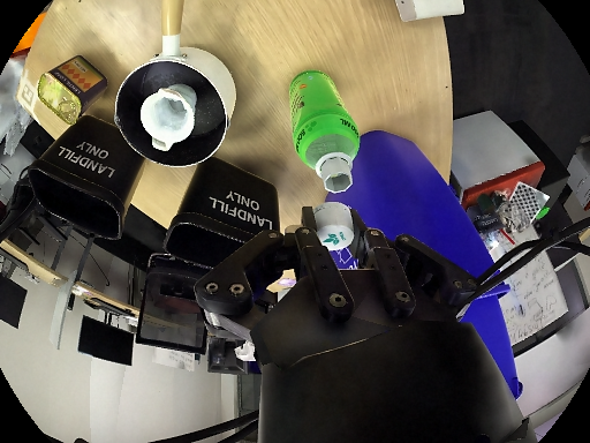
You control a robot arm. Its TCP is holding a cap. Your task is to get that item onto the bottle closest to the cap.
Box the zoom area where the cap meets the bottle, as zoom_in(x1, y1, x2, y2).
zoom_in(270, 130, 400, 260)
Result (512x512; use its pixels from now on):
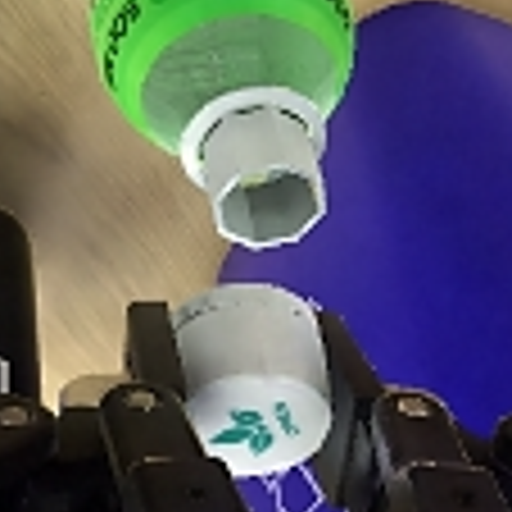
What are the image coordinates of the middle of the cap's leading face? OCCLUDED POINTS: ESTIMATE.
(238, 339)
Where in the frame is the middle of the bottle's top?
(269, 207)
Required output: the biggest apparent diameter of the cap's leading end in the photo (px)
159 px
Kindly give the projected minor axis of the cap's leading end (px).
106 px
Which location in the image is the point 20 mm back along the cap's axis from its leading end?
(249, 427)
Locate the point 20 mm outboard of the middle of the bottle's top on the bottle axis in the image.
(287, 282)
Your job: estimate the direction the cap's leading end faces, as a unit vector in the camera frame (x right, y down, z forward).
[0.00, -0.76, 0.65]
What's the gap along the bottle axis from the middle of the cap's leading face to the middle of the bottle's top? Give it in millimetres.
29.5 mm
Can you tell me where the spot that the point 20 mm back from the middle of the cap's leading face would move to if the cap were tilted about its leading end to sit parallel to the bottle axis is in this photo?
(254, 432)
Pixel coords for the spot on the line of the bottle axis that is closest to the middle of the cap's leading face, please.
(296, 322)
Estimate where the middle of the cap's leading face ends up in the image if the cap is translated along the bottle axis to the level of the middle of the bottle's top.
(217, 223)
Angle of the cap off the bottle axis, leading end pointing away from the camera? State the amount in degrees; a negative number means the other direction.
5
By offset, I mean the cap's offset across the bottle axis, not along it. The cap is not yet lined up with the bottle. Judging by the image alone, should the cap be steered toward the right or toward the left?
Toward the right
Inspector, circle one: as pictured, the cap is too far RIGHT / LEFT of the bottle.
Left
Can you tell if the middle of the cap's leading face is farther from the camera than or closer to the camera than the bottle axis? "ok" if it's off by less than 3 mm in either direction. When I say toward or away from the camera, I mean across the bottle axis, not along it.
ok
